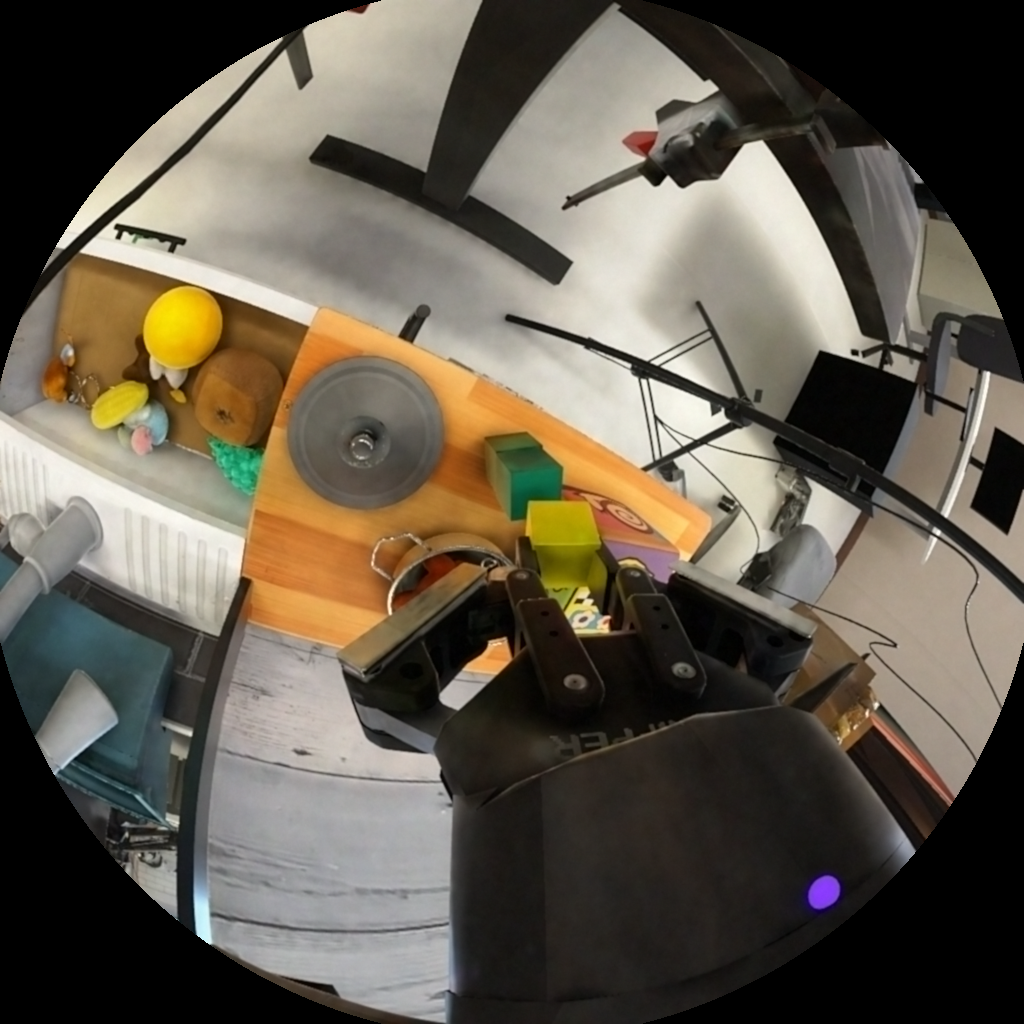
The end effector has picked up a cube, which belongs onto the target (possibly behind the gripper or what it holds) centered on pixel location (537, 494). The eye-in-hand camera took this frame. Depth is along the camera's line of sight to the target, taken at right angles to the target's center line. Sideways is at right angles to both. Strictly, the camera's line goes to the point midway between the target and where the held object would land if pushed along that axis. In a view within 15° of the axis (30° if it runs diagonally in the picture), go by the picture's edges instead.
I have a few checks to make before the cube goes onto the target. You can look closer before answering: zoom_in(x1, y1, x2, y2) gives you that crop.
zoom_in(460, 440, 620, 600)
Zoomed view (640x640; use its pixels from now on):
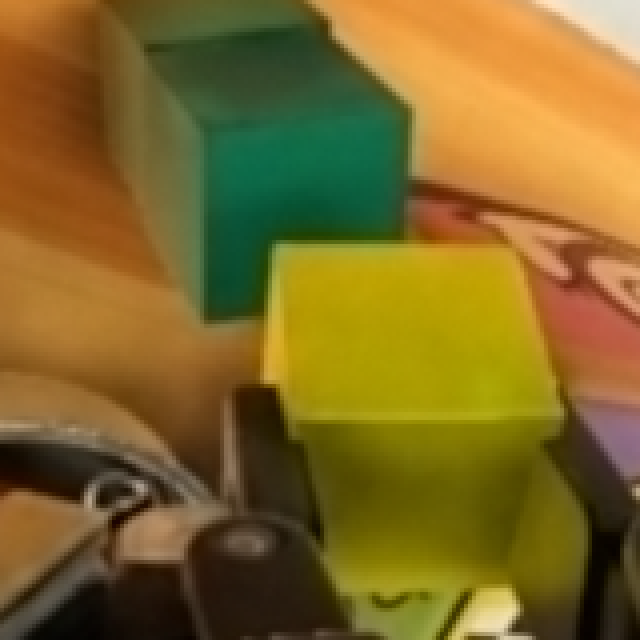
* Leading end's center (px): (381, 337)
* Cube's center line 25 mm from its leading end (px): (408, 488)
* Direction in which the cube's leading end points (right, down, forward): [-0.03, -0.66, 0.75]
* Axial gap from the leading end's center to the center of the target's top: 20.1 mm
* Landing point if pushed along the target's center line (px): (323, 262)

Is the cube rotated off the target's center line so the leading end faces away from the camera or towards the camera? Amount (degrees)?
Towards, 0.4 degrees

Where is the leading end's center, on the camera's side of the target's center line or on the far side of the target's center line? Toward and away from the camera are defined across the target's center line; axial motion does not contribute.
Far side

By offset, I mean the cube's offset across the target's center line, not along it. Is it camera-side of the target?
No.

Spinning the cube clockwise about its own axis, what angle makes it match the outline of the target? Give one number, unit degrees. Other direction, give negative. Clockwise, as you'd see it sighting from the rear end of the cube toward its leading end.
0.2

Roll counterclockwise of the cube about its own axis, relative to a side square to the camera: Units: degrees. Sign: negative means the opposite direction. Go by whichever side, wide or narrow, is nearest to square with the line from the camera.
-14.3
